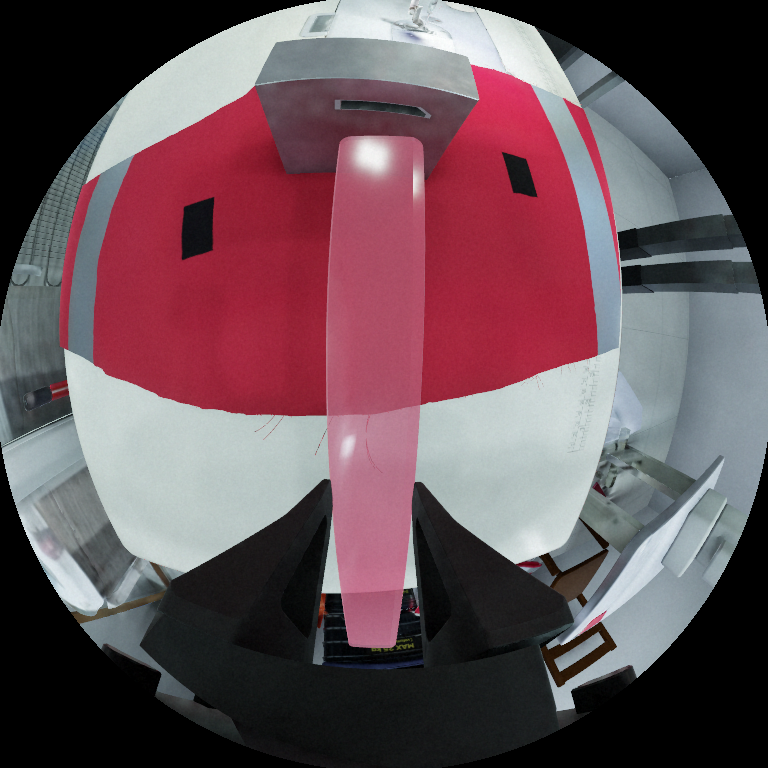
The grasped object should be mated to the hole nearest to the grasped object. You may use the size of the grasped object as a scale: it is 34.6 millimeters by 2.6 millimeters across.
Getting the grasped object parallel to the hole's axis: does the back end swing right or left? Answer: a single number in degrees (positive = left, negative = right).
0
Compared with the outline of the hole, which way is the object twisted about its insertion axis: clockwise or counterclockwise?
It's twisted counterclockwise.
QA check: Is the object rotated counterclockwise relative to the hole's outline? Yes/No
Yes
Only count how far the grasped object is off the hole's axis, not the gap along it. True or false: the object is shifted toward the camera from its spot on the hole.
False
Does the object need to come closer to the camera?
Yes.
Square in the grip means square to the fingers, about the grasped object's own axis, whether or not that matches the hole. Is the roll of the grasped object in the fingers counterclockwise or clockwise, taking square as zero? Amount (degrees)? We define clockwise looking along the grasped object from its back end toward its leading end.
1° counterclockwise
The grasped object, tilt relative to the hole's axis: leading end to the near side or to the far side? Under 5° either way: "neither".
neither
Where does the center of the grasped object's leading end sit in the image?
[381, 137]
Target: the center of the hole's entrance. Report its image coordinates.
[384, 107]
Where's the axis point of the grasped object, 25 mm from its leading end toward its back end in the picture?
[379, 181]
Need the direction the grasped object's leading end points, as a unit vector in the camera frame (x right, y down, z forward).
[0.03, -0.98, -0.18]
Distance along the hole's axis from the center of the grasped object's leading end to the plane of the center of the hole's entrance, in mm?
18 mm
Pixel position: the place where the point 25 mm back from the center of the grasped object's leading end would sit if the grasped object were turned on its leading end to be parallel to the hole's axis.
[379, 181]
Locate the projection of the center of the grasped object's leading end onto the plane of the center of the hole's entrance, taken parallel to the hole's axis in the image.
[382, 111]
